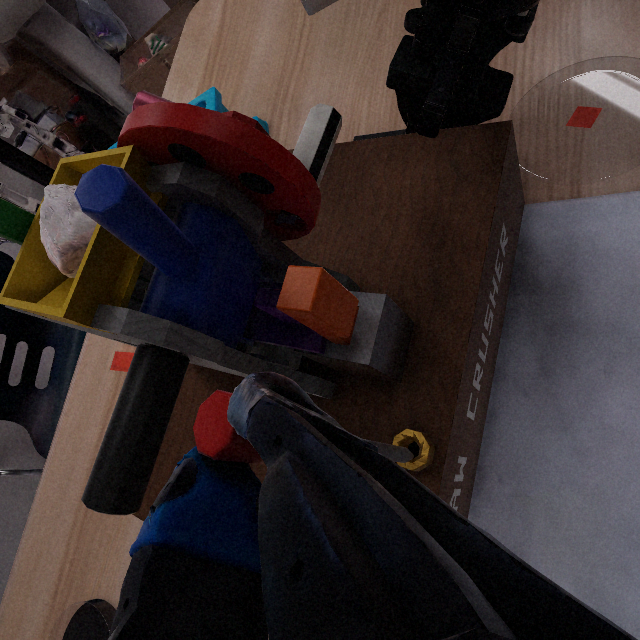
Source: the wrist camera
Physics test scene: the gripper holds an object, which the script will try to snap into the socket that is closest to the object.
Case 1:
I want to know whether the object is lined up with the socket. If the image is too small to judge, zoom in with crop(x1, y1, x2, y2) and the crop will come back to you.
crop(360, 410, 460, 510)
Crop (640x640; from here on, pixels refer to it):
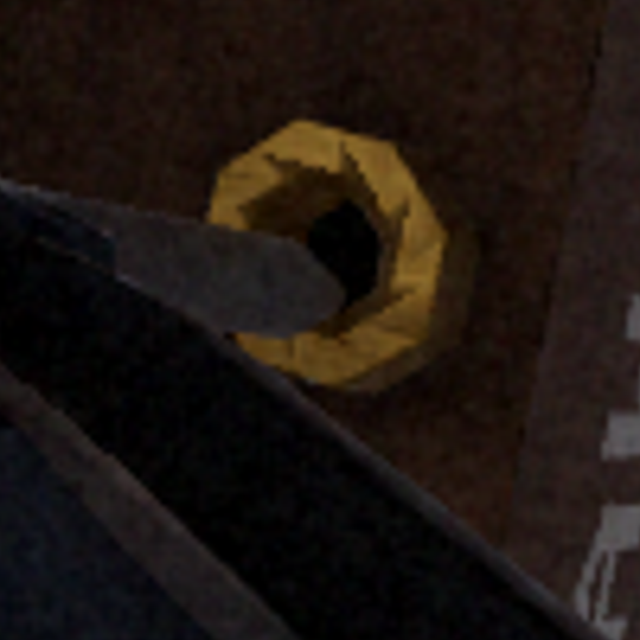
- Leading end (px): (330, 296)
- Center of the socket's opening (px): (318, 251)
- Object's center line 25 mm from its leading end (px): (133, 263)
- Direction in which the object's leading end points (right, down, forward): [0.61, 0.31, 0.73]
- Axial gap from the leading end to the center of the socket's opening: 0.3 cm
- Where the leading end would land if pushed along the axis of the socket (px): (342, 297)

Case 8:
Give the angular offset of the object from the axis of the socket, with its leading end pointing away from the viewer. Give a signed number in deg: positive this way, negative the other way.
-9

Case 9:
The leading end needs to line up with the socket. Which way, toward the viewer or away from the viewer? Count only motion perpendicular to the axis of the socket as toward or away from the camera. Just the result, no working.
Away

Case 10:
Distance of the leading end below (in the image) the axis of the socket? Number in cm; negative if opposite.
+0.3

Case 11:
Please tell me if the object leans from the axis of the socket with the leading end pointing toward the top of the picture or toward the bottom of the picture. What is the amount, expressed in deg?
Down, 1°
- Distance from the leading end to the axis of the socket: 0.3 cm
